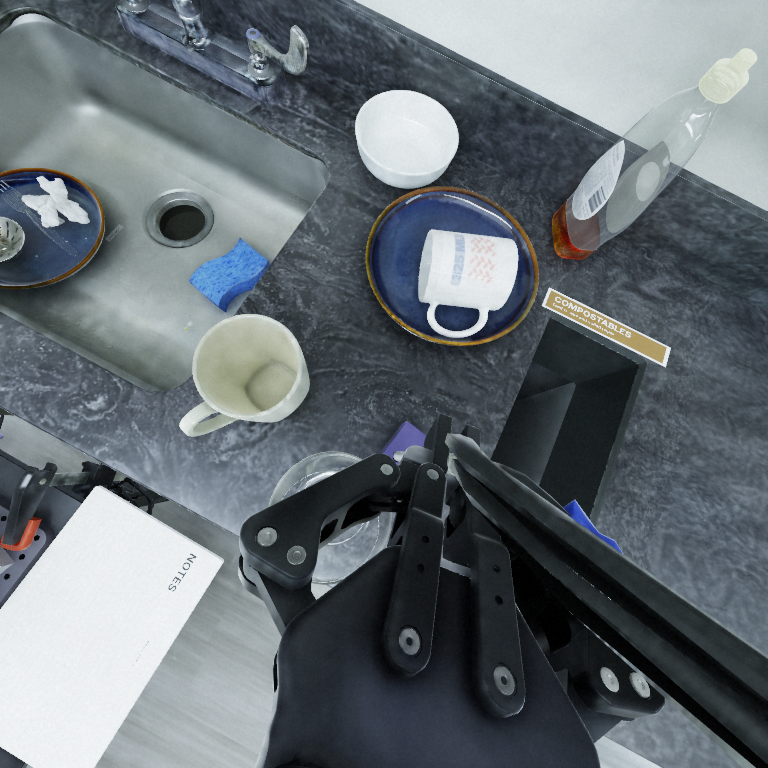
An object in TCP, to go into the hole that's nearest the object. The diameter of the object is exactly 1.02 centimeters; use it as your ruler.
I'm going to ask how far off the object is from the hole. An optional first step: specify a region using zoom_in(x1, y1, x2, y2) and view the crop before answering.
zoom_in(330, 400, 430, 500)
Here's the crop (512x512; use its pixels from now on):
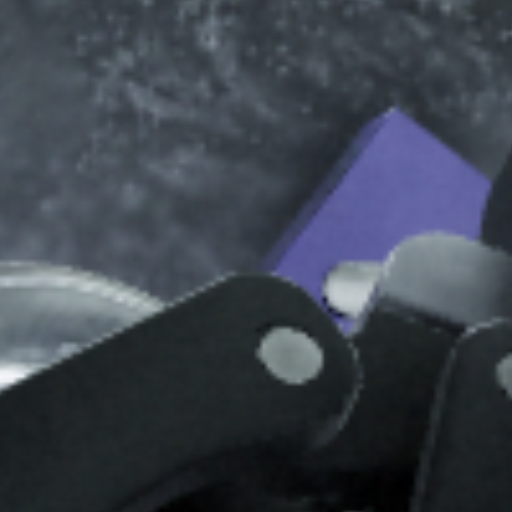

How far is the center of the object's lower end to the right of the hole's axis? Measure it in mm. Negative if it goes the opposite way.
0

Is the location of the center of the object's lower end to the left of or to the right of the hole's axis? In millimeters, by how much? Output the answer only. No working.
0 mm

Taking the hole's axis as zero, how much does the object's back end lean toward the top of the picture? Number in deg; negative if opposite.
-1

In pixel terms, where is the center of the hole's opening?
x=350, y=291

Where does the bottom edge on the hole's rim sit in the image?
x=351, y=322

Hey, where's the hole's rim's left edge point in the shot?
x=321, y=291

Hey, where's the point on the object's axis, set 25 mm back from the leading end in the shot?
x=365, y=290

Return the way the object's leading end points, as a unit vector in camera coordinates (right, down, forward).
[-0.08, 0.20, 0.98]

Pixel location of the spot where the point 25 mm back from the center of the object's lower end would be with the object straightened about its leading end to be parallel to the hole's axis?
x=368, y=288

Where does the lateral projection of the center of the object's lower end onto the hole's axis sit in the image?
x=351, y=291

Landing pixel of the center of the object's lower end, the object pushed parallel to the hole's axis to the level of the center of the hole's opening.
x=349, y=288
